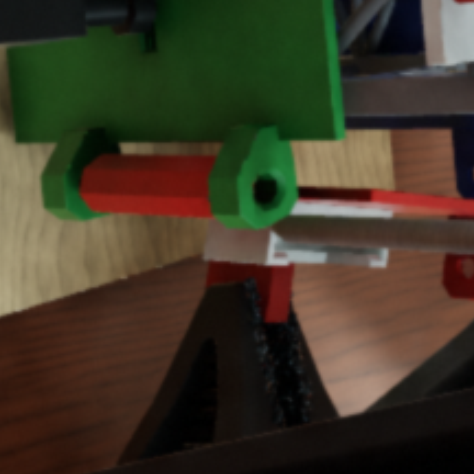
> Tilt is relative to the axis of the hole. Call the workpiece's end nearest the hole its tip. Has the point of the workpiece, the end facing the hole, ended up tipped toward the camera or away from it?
Away from it
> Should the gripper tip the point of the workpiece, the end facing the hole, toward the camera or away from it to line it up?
Toward the camera
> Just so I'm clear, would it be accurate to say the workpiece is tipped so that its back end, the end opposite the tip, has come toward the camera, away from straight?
Yes
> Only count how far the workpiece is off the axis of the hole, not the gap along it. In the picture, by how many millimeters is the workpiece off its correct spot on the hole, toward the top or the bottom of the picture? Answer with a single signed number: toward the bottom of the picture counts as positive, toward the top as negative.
+8 mm
